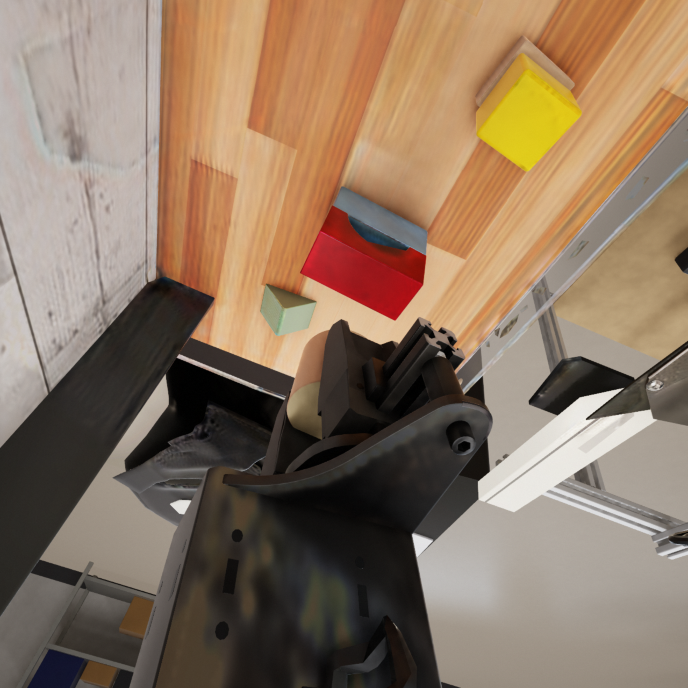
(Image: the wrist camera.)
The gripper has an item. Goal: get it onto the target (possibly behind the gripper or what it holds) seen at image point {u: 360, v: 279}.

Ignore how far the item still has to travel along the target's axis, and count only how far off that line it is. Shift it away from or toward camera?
Away
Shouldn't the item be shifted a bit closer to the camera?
No
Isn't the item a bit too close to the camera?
Yes
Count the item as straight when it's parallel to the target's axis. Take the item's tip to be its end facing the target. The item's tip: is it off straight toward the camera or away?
Away, by 9°.
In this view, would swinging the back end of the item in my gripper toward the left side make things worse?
No
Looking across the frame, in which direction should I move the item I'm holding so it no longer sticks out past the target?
To the left.
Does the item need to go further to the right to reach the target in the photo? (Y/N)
N
